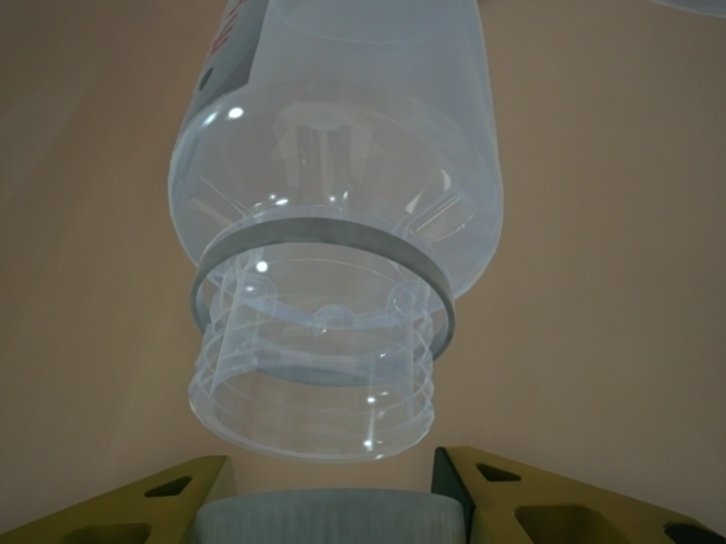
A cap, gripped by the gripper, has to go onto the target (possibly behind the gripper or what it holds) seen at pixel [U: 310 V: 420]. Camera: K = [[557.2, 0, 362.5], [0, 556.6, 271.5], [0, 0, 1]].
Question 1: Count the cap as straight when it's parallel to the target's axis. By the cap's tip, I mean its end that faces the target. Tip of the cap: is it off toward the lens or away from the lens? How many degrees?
Toward the lens, 7°
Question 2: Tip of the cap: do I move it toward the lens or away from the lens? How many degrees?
Away from the lens, 7°
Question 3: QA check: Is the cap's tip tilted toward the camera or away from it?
The tip is tilted 7° toward the camera.
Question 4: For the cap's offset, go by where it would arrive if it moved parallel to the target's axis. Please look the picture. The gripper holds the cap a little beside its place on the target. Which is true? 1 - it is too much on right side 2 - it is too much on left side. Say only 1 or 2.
1
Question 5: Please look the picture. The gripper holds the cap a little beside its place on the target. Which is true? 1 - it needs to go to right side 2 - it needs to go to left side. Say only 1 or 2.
2
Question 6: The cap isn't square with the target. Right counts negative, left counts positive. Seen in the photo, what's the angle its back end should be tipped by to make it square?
6°
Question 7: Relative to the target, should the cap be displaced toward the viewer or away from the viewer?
Toward the viewer
